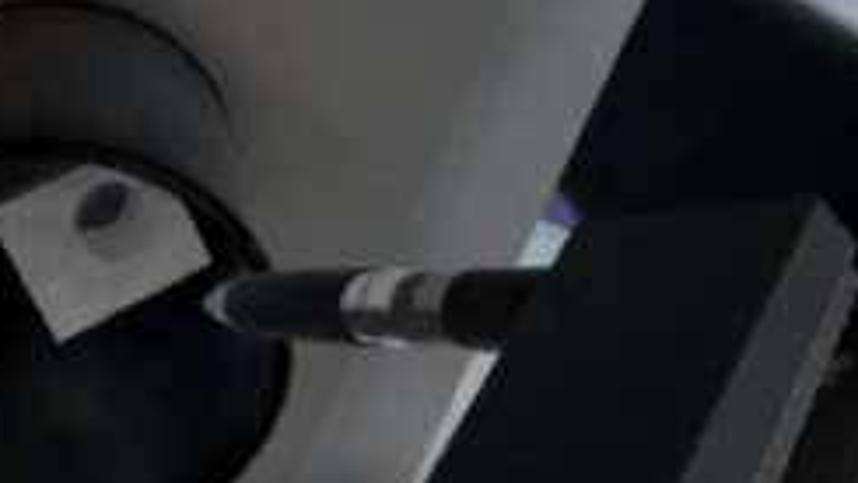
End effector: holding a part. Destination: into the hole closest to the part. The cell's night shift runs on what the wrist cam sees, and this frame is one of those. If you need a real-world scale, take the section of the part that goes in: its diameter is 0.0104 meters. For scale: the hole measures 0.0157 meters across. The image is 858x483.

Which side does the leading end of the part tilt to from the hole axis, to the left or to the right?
left
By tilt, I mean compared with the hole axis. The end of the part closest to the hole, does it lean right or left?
It leans left.
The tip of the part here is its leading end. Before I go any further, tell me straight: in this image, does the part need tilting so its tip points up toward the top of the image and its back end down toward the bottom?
Yes
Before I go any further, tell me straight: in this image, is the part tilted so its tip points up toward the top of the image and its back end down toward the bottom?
No
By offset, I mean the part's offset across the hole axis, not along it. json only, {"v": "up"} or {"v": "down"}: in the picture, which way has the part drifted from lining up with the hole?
{"v": "down"}
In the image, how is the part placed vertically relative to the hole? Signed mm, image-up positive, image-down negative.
-6 mm
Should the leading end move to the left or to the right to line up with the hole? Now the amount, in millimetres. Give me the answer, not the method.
left, 8 mm
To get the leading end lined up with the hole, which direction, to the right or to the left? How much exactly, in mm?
left, 8 mm
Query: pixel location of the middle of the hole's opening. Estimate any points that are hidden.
(115, 221)
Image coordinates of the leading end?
(210, 303)
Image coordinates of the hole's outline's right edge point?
(156, 217)
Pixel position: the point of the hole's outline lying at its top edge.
(112, 181)
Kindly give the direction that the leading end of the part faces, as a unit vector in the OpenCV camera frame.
[-0.56, 0.00, 0.83]
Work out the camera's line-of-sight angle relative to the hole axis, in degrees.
16 degrees
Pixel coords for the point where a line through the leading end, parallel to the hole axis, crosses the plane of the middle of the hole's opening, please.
(156, 247)
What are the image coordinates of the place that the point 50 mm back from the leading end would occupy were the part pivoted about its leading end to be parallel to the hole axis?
(305, 401)
